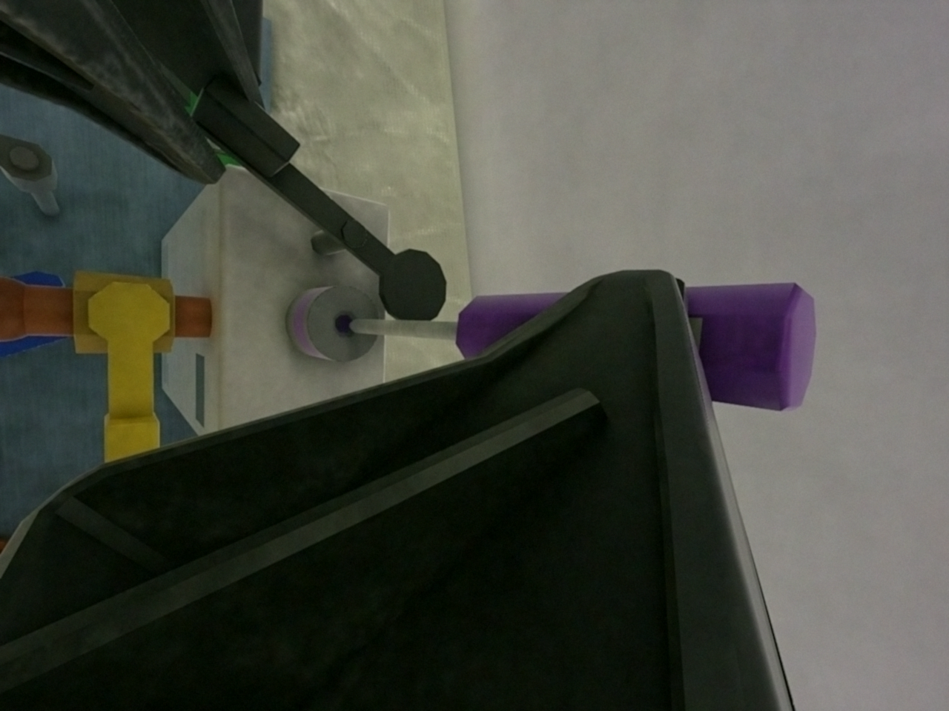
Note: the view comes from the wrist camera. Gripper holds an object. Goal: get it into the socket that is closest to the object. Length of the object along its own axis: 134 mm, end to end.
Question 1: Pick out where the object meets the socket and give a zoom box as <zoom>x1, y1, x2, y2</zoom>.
<zoom>300, 270, 400, 370</zoom>
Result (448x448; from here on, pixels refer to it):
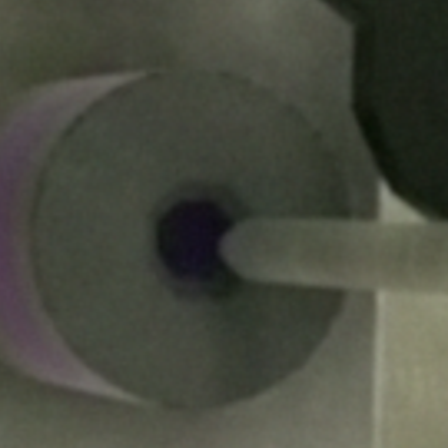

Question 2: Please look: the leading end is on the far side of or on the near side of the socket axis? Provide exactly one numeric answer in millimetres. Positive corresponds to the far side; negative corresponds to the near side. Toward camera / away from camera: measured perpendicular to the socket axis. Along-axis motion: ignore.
+2.2

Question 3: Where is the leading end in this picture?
(233, 247)

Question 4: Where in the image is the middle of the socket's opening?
(203, 240)

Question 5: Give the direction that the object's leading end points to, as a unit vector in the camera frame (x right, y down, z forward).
[-0.67, -0.08, 0.74]

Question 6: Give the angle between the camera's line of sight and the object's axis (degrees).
26°

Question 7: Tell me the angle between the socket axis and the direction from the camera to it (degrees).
24°

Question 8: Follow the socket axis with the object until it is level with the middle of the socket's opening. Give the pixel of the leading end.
(228, 247)

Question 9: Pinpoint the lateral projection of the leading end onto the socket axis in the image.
(207, 241)

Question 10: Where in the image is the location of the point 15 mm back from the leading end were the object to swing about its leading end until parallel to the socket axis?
(319, 252)
